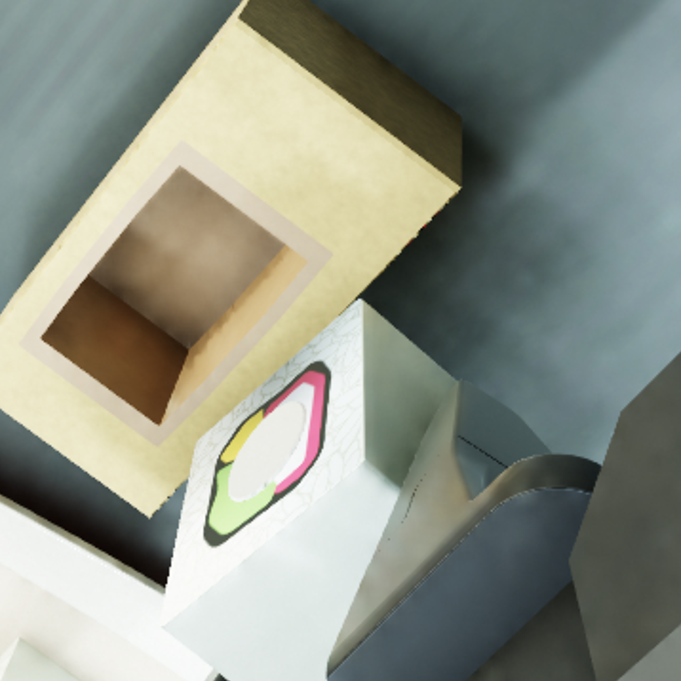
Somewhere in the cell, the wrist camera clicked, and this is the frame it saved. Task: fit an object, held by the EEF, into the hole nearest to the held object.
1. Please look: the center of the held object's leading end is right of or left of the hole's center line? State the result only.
right
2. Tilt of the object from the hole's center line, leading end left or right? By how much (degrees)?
left, 5°
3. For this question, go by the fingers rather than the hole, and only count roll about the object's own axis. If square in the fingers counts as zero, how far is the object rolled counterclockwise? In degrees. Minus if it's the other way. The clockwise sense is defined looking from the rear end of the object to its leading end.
-8
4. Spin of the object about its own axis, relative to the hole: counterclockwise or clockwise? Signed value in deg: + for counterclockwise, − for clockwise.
-6
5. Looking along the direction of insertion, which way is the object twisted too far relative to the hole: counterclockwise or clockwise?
clockwise
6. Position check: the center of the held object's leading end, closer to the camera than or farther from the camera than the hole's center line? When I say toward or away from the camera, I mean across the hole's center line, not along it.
farther
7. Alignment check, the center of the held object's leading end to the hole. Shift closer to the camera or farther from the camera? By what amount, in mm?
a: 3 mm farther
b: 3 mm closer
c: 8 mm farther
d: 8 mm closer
d
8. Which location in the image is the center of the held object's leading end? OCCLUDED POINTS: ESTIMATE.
(326, 413)
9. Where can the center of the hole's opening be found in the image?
(169, 301)
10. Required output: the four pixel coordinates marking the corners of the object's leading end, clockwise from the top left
(196, 441), (361, 295), (463, 383), (294, 522)
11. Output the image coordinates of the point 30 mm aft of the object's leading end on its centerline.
(320, 556)
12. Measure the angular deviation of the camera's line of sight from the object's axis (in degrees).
36°
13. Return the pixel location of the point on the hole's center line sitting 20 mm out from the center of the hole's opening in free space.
(135, 375)
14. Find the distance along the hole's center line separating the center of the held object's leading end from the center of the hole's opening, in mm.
3 mm
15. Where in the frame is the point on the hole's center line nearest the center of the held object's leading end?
(163, 313)
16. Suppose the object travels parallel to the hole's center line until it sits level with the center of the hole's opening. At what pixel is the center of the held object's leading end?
(329, 399)
